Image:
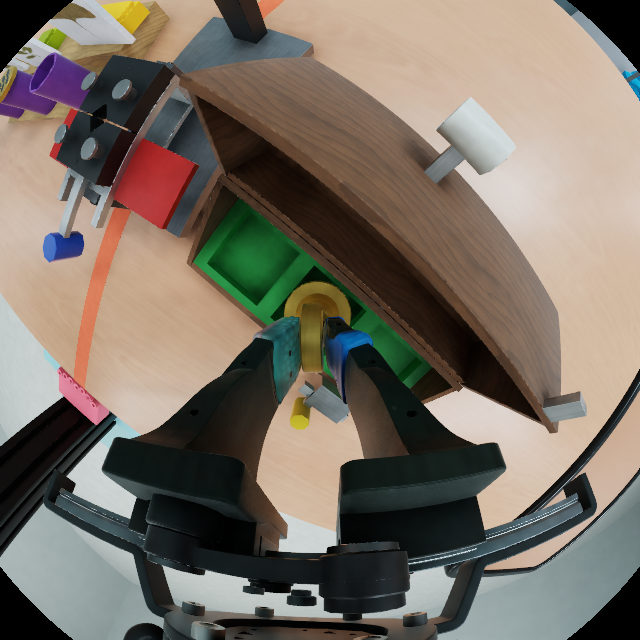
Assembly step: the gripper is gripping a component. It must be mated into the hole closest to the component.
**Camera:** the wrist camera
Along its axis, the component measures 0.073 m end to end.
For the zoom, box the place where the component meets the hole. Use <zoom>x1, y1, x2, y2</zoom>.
<zoom>200, 220, 420, 440</zoom>
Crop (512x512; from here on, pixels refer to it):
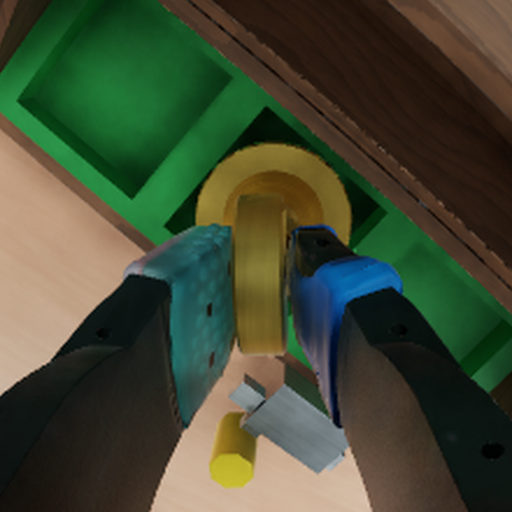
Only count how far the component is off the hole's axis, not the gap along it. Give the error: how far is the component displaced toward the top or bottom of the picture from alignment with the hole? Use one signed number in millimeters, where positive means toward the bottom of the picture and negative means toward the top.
-1.2 mm
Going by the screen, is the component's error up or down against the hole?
The error is up on the screen.
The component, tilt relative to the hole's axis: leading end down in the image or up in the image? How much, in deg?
5° down
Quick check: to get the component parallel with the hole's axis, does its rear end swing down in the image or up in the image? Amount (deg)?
5° down
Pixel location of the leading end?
(274, 217)
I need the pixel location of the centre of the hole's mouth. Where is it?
(274, 219)
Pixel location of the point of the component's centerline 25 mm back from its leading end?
(270, 235)
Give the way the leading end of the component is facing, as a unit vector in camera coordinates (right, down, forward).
[0.03, -0.19, 0.98]
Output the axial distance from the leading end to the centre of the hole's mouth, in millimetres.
2.0
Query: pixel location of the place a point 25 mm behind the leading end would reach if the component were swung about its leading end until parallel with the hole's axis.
(269, 245)
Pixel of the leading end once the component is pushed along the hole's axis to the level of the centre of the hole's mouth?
(274, 215)
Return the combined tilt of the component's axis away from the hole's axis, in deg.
5
